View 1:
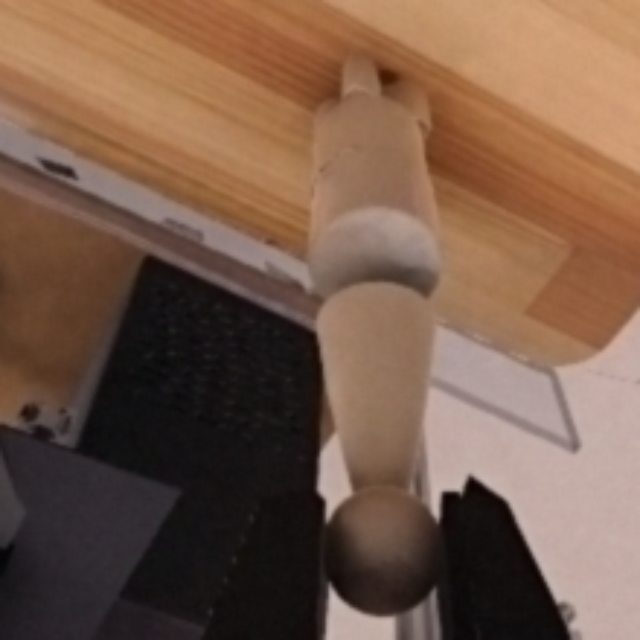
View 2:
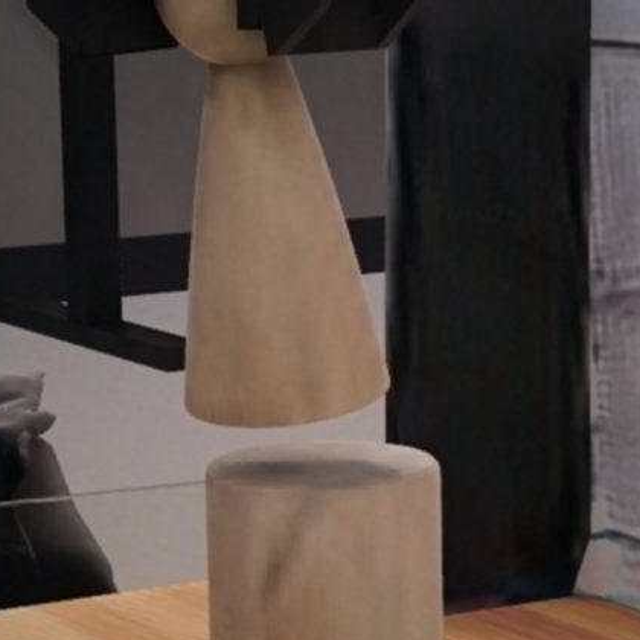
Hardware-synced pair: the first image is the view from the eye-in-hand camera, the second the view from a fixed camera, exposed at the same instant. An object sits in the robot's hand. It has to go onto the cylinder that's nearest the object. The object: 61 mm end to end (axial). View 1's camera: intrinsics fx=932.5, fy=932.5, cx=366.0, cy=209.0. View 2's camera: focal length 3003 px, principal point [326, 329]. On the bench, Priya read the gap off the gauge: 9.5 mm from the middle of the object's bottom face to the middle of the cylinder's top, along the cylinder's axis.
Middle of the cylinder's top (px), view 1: [375, 267]
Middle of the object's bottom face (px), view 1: [376, 324]
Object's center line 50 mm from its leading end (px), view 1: [382, 546]
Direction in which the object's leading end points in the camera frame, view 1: [-0.01, -0.64, 0.77]
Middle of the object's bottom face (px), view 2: [287, 393]
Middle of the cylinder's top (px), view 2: [322, 460]
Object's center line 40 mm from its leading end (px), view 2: [249, 68]
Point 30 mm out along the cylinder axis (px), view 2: [317, 216]
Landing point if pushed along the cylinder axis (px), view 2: [289, 471]
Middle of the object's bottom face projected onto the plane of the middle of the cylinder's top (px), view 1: [375, 297]

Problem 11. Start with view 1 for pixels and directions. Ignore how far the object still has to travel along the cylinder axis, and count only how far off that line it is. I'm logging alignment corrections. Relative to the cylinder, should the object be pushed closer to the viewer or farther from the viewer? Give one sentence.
It should be pushed closer to the viewer.

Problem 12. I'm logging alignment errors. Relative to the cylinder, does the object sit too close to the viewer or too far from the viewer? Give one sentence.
It sits too far from the viewer.

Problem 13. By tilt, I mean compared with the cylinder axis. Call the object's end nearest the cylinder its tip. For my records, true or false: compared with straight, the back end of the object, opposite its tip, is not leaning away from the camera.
False

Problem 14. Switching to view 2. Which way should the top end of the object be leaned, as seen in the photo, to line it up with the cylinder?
Right

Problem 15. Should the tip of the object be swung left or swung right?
It should be swung left.

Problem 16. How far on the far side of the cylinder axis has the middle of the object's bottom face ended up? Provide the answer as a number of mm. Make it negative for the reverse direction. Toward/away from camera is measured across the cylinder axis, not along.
-6.6

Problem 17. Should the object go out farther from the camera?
Yes
